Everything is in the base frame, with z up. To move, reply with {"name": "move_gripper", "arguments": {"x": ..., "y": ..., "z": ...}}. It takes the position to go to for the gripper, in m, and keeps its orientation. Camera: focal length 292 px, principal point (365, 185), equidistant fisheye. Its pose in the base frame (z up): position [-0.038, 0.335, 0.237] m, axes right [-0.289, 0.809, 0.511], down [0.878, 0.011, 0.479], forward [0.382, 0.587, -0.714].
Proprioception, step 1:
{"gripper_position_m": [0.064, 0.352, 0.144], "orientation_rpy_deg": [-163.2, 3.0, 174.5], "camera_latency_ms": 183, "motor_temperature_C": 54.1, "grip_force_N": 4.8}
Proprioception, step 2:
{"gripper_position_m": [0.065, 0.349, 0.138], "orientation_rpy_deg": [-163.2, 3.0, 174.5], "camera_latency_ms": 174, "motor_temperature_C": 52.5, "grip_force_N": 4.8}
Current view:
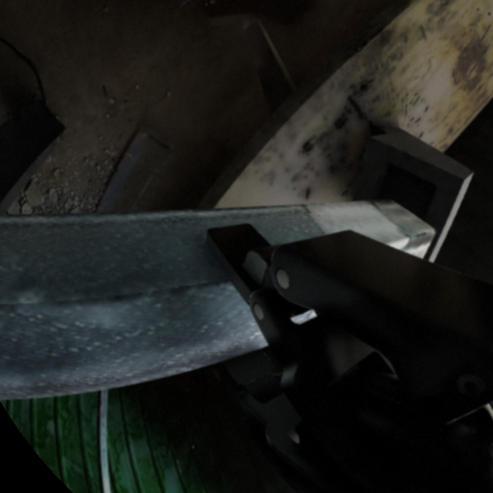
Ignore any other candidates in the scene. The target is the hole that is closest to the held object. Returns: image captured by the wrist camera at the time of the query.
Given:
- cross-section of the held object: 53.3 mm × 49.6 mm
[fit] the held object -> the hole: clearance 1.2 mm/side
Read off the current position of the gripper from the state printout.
[0.065, 0.349, 0.138]
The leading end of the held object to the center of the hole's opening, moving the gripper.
{"name": "move_gripper", "arguments": {"x": 0.044, "y": 0.361, "z": 0.111}}
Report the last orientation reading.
[-163.2, 3.0, 174.5]
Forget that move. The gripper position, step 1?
[0.064, 0.352, 0.144]
